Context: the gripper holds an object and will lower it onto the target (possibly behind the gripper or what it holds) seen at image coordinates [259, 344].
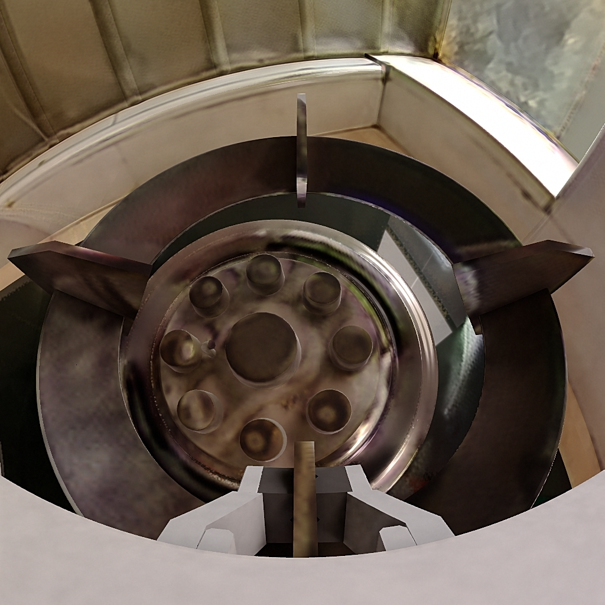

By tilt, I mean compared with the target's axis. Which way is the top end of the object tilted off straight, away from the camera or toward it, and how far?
Away from the camera, 6 degrees

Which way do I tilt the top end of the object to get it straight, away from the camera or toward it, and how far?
Toward the camera, 6 degrees

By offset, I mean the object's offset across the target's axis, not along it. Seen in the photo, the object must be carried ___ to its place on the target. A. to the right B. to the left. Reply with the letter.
B

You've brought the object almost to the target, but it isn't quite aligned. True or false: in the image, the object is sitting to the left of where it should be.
False

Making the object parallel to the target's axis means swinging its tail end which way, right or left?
Left

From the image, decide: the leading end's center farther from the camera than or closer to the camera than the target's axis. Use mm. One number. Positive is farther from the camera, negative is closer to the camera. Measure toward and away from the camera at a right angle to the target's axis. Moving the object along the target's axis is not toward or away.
-5.9

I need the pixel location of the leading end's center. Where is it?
(302, 335)

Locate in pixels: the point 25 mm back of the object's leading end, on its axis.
(302, 310)

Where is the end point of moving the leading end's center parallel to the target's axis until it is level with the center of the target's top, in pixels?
(302, 344)

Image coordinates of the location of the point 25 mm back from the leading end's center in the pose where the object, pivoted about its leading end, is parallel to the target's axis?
(301, 316)
